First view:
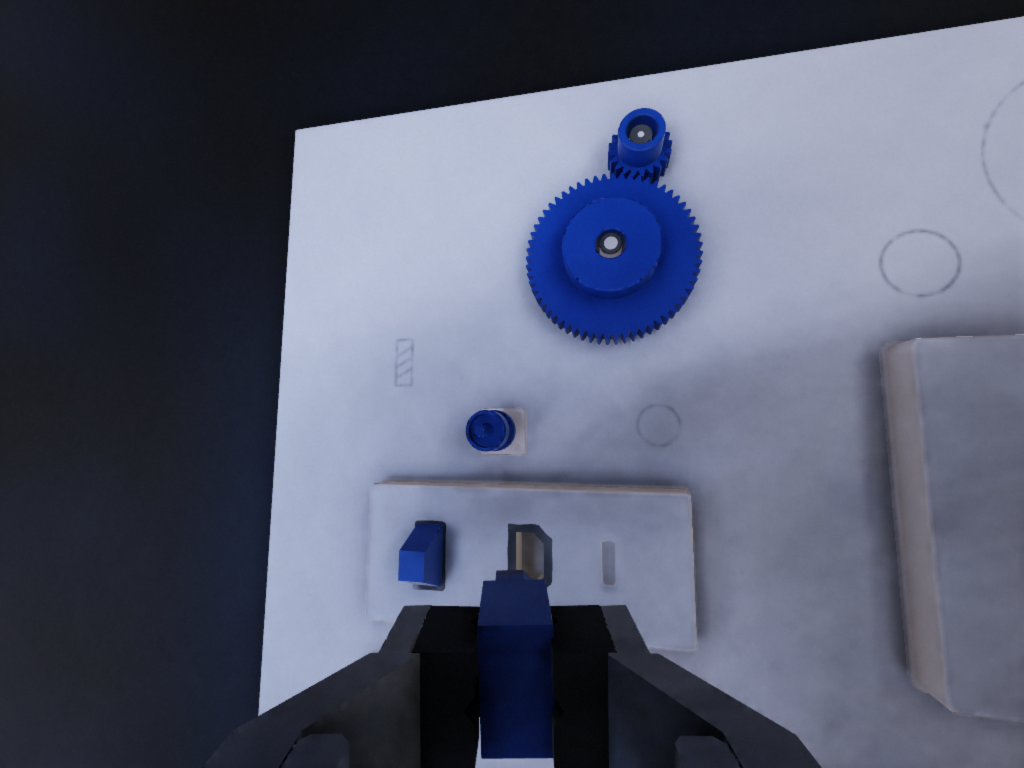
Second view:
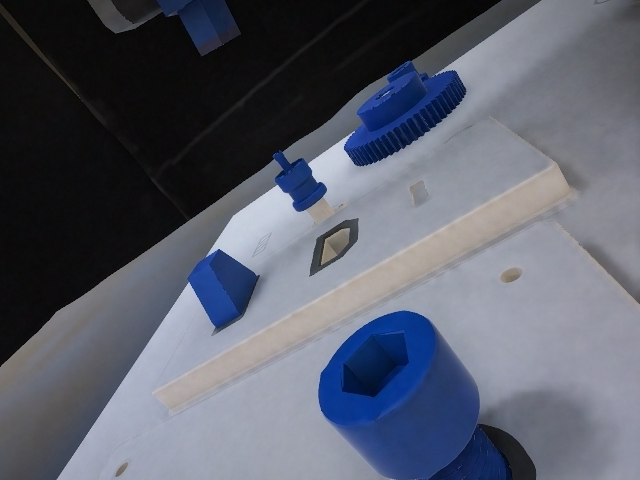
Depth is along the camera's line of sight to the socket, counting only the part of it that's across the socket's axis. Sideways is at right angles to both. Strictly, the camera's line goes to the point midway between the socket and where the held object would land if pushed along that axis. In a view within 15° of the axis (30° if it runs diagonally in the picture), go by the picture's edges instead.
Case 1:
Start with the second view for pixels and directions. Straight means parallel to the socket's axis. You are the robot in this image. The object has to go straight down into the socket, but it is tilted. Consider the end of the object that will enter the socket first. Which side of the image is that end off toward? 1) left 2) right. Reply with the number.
1
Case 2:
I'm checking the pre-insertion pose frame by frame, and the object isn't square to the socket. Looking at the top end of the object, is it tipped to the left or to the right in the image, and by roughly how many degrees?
To the right, about 9°
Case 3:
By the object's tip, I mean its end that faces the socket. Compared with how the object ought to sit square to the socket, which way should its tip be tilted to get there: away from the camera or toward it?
Toward it
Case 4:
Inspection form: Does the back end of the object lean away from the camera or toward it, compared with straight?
The back end leans 9° toward the camera.
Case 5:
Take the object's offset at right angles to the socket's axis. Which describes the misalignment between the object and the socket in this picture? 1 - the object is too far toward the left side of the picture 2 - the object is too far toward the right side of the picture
2
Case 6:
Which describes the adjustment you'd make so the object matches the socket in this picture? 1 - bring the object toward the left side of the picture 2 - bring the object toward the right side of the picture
1
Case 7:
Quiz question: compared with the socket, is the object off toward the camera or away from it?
Away from it
